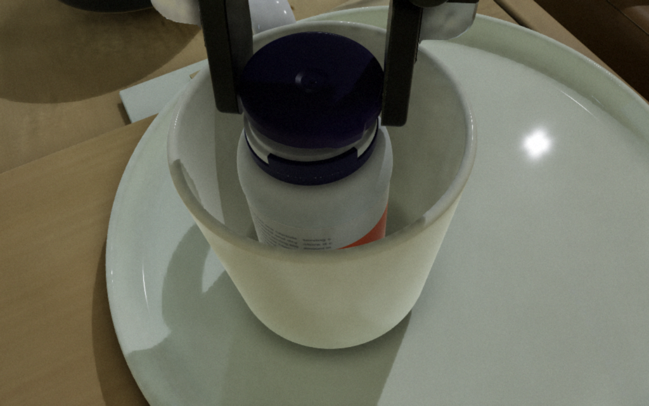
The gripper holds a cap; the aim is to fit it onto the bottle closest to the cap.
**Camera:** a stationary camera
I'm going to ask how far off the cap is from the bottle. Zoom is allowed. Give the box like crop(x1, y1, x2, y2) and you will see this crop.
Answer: crop(170, 0, 420, 250)
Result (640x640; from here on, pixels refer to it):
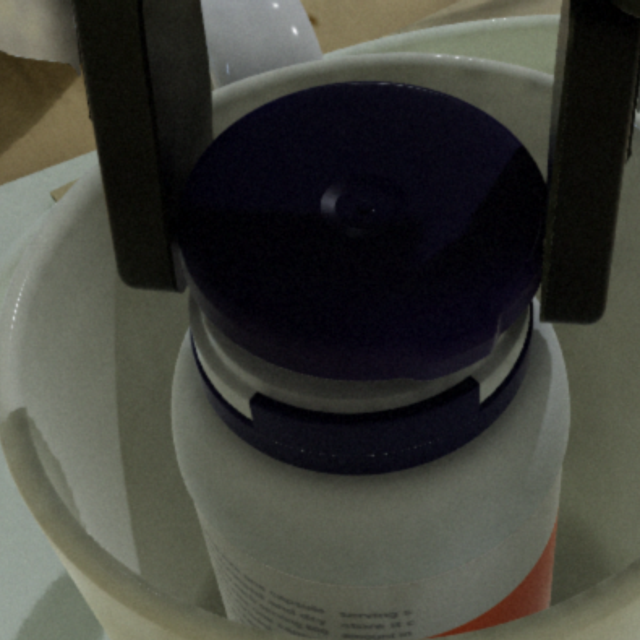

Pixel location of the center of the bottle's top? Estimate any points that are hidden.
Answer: (356, 273)

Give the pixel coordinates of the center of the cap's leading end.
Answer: (368, 240)

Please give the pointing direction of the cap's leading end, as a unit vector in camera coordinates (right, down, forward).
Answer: [0.01, 0.53, 0.85]

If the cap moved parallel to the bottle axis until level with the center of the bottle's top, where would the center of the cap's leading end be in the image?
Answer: (371, 286)

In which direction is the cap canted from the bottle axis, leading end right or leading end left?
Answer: Left

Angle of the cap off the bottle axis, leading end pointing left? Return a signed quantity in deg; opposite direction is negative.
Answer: 2

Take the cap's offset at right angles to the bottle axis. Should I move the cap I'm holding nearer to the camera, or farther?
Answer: I should move it farther.

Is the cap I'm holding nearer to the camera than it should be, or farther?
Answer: It's nearer than it should be.

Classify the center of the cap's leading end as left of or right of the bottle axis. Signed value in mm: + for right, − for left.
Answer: 1.5

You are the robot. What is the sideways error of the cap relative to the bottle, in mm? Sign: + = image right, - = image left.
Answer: +1.5 mm

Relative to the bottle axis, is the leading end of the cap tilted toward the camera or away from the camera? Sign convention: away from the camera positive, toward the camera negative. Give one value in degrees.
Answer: 1

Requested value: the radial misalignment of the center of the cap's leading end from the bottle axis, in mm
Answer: 2.6 mm
